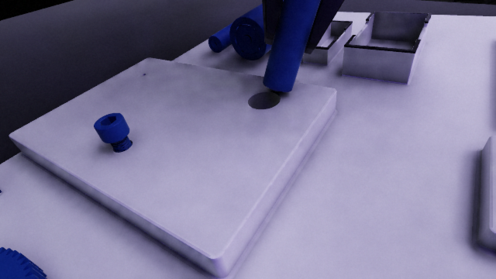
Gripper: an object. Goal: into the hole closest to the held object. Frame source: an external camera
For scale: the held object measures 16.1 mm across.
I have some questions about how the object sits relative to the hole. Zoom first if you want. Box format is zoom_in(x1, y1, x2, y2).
zoom_in(200, 0, 360, 160)
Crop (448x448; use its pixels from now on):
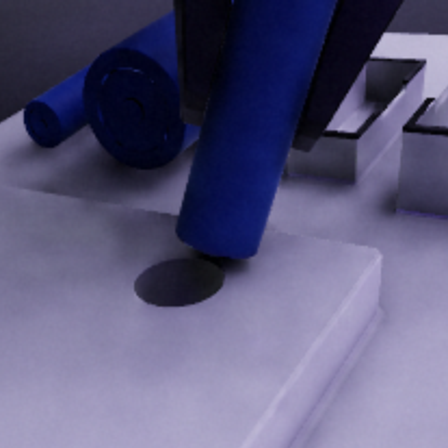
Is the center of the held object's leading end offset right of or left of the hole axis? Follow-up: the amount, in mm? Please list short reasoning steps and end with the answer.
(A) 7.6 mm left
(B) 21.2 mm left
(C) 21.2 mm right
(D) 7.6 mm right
Bottom at (215, 242), hole at (178, 281)
Gap along the axis ≈ 3.7 mm
Pushed straight in, it lands at (217, 259)
Its miss has a component of 40.3 px right
Scale that way ≈ 5.29 px/mm
Offset = 40.3 / 5.29 = 7.6 mm
So: D
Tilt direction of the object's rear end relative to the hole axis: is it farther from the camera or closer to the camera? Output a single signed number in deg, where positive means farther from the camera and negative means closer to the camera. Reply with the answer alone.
9
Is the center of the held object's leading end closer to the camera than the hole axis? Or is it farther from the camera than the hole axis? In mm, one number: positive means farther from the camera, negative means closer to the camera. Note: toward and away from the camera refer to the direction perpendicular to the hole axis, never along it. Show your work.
Bottom at (215, 242), hole at (178, 281)
Gap along the axis ≈ 3.7 mm
Pushed straight in, it lands at (217, 259)
Its miss has a component of 17.0 px farther from the camera
Scale that way ≈ 2.75 px/mm
Offset = 17.0 / 2.75 = 6.2 mm
So: 6.2
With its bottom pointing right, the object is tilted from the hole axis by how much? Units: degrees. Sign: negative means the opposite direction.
-20
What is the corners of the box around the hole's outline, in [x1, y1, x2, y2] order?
[134, 257, 223, 306]
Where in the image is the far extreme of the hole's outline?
(177, 258)
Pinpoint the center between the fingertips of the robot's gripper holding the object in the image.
(256, 134)
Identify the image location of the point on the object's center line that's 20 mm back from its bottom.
(245, 136)
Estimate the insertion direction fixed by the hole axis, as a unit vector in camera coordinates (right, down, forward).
[0.14, 0.76, 0.63]
